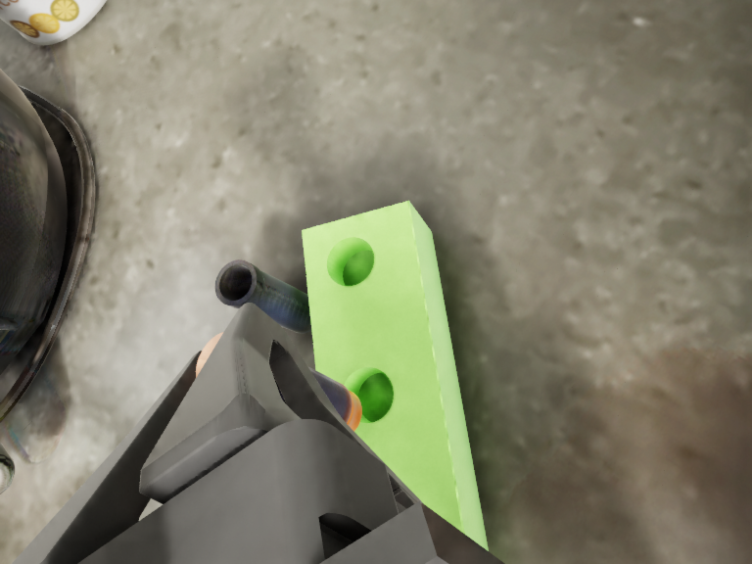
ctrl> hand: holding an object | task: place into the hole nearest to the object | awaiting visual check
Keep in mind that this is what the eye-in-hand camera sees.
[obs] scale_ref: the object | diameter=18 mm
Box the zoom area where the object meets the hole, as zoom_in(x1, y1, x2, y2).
zoom_in(210, 320, 390, 500)
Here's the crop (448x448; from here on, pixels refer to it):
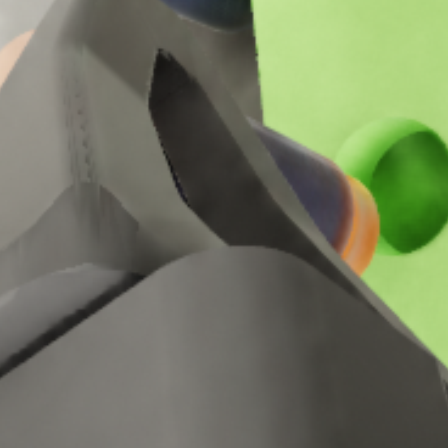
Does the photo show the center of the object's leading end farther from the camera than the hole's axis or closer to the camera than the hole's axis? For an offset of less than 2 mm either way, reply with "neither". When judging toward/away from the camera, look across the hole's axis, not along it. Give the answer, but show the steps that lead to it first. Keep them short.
Leading end at (327, 235), hole at (392, 185)
Gap along the axis ≈ 18.5 mm
Pushed straight in, it lands at (376, 242)
Its miss has a component of 5.0 px farther from the camera
Scale that way ≈ 6.52 px/mm
Offset = 5.0 / 6.52 = 0.8 mm
Final answer: neither
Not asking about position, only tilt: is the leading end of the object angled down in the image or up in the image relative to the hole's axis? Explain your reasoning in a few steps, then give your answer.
Leading end at (327, 235)
30 mm back along its center line: (189, 175)
If it were straight, that would be at (224, 222)
The difference has a component of 39.6 px up in the image
At about 8.99 px/mm, that's 39.6 / 8.99 = 4.4 mm
Its tail end leans asin(4.4 / 30) = 8° that way, so its leading end points down in the image
Final answer: Down
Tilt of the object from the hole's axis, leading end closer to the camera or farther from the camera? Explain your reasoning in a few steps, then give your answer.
If it were straight, the object would be seen about 23° from end-on
It's seen about 35° from end-on
Its tail end leans 35 - 23 = 12° farther from the camera, so its leading end points closer to the camera
Final answer: Closer
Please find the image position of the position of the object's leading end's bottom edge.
(309, 298)
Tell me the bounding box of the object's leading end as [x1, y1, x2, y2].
[275, 174, 380, 299]
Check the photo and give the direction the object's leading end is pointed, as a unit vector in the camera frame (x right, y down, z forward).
[0.49, 0.41, 0.77]
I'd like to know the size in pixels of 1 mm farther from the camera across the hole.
6.5
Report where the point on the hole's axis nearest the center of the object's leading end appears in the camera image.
(344, 174)
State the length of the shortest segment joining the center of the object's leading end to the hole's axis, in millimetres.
8.3 mm
